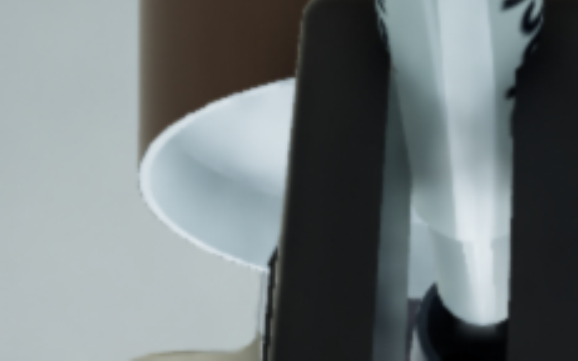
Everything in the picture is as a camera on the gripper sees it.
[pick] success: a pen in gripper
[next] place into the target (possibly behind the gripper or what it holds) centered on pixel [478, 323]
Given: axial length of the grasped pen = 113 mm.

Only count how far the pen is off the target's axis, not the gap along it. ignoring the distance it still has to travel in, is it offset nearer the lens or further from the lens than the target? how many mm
further from the lens, 2 mm
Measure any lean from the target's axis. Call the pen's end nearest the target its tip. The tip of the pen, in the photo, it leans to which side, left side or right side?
right
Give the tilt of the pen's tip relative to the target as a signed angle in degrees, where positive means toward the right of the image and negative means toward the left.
+5°
